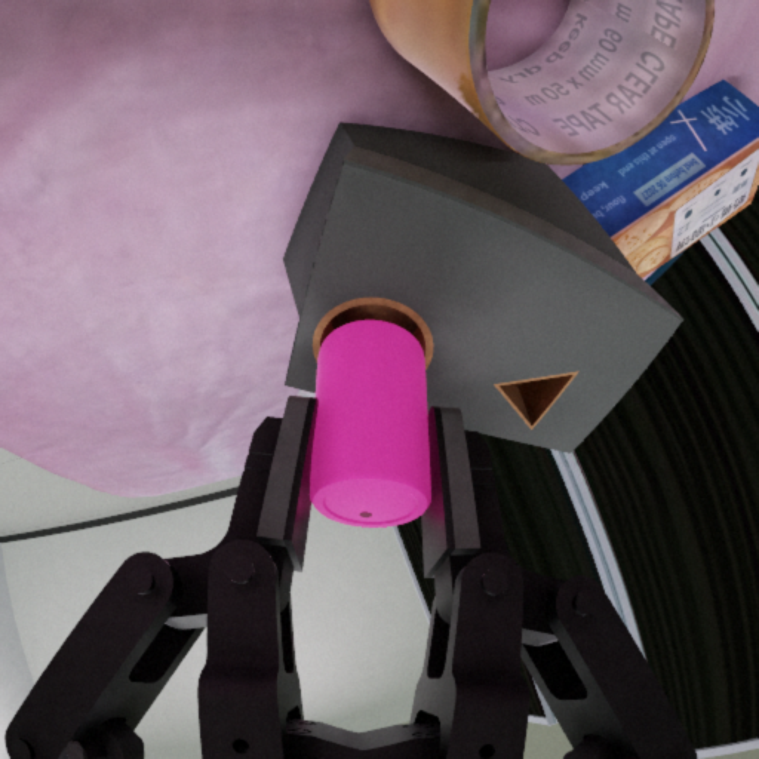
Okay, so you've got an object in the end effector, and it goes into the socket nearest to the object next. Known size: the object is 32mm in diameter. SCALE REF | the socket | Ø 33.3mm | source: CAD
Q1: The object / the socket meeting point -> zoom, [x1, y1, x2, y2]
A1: [240, 250, 550, 560]
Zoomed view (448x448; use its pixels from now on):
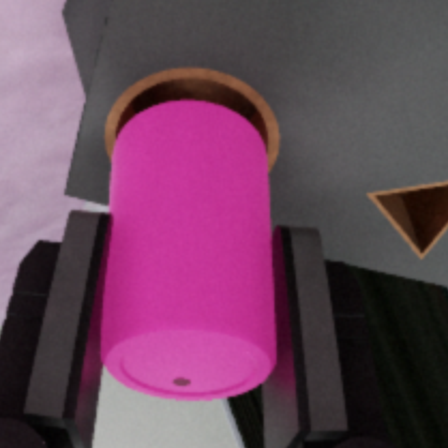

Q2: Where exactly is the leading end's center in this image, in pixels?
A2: [189, 161]

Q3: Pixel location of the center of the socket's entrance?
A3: [191, 144]

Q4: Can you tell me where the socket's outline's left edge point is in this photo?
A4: [115, 140]

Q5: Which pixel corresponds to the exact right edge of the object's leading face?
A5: [266, 164]

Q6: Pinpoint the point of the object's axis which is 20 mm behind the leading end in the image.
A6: [186, 235]

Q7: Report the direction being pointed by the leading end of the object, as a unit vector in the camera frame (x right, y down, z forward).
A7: [0.01, -0.71, 0.70]

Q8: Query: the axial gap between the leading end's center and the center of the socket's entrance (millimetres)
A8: 6.0 mm

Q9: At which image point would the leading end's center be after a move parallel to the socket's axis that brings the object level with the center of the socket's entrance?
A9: [190, 144]

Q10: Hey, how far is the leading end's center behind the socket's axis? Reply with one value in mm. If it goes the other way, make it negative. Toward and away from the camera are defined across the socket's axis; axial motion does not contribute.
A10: 0.0

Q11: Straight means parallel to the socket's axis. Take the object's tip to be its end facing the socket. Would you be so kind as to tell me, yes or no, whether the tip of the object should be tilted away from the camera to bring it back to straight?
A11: Yes
